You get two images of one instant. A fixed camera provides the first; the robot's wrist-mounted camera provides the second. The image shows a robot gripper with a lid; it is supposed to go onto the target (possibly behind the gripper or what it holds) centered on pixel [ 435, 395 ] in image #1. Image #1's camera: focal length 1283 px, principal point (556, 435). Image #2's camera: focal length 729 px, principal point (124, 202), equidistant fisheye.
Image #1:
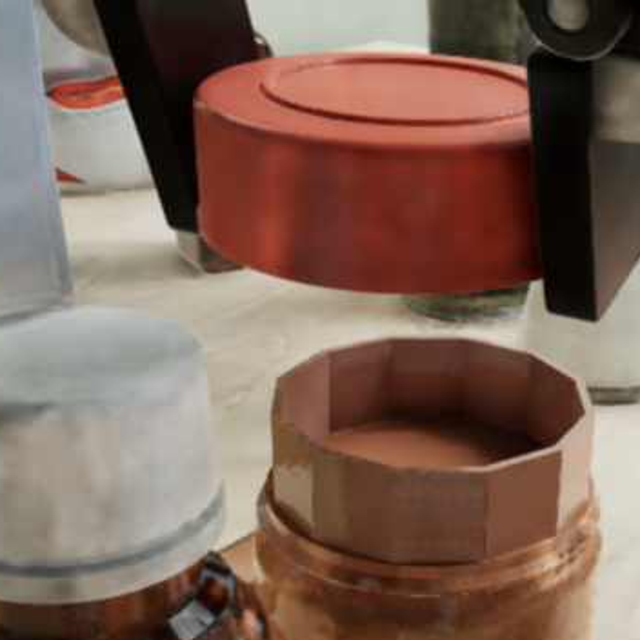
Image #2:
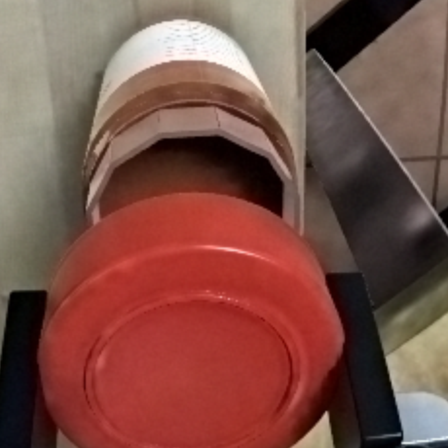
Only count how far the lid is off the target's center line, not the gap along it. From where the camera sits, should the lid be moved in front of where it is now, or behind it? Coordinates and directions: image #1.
behind

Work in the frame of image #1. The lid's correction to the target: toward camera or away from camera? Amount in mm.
Away from camera, 2.5 mm.

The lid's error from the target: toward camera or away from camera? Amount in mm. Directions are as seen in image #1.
Toward camera, 2.5 mm.

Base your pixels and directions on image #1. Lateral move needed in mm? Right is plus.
4.9 mm
